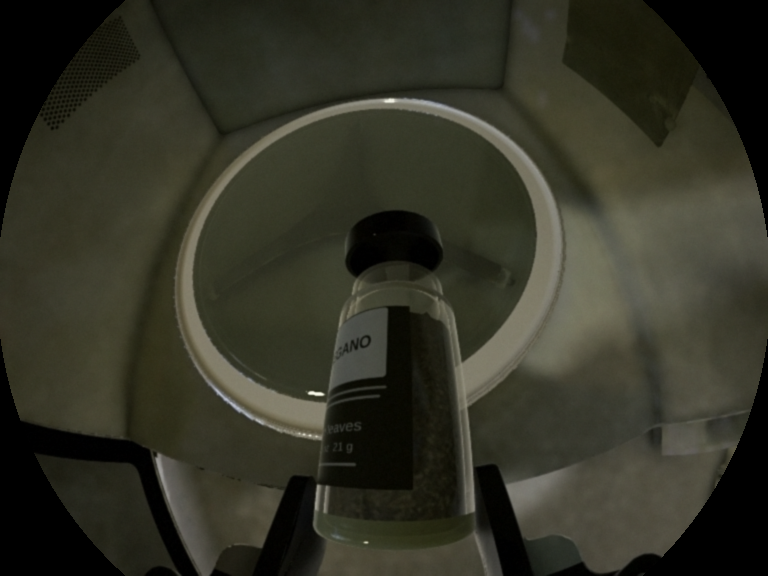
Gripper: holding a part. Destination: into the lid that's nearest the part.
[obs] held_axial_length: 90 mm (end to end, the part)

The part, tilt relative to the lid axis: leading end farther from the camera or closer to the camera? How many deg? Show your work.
If it were straight, the part would be seen about 64° from end-on
It's seen about 48° from end-on
Its rear end leans 64 - 48 = 16° closer to the camera, so its leading end points farther from the camera
Answer: 16° farther
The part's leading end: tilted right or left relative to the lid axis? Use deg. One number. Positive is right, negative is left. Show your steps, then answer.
Leading end at (397, 294)
50 mm back along its center line: (396, 412)
If it were straight, that would be at (408, 417)
The difference has a component of 10.6 px left
At about 2.96 px/mm, that's 10.6 / 2.96 = 3.6 mm
Its rear end leans asin(3.6 / 50) = 4° that way, so its leading end points right
Answer: +4
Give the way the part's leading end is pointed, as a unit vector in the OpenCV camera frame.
[0.03, -0.72, 0.69]
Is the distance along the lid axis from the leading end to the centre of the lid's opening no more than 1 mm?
No
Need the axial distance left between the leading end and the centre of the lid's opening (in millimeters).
16.5
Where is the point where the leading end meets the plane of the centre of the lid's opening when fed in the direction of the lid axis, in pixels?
(393, 261)
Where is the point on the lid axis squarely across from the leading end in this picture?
(398, 295)
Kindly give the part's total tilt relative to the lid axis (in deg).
17
